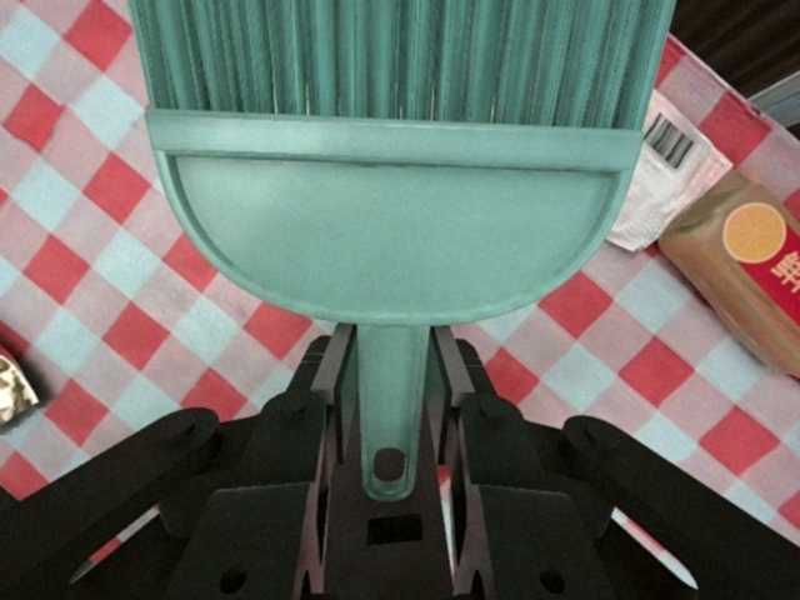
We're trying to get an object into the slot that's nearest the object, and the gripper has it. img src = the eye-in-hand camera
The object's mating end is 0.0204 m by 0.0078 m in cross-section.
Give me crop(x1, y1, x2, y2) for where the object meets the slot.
crop(280, 270, 590, 580)
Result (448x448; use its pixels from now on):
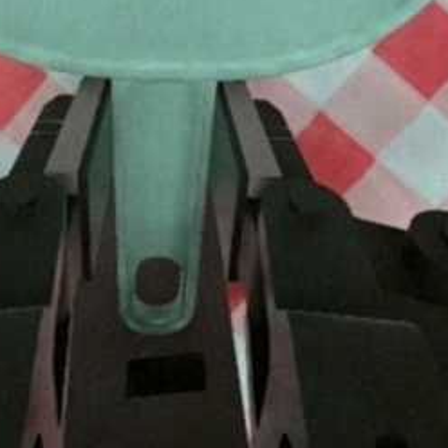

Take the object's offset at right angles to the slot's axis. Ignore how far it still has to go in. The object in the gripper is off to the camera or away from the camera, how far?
To the camera, 1 mm.

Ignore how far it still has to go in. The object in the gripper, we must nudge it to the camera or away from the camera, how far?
Away from the camera, 1 mm.

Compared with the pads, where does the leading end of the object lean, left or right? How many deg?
0 degrees

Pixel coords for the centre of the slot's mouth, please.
[165, 374]

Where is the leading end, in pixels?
[156, 323]

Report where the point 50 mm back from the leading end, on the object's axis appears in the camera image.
[161, 175]

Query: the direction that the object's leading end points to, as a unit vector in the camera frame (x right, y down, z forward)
[-0.04, 0.93, 0.36]

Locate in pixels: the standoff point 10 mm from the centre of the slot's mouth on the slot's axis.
[160, 351]

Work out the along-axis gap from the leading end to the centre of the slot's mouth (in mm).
23 mm

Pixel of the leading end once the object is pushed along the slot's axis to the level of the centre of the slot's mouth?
[167, 376]
